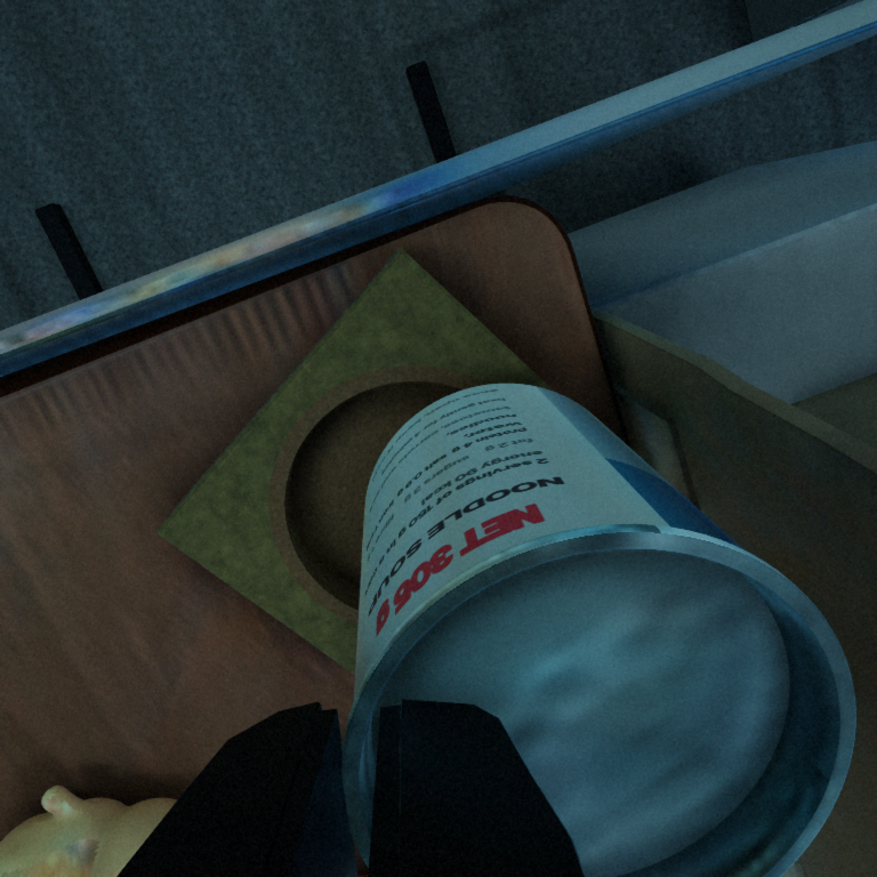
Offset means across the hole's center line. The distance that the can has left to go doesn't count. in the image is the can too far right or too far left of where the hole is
too far right

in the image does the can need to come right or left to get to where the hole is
left

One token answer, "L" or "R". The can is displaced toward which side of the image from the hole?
R
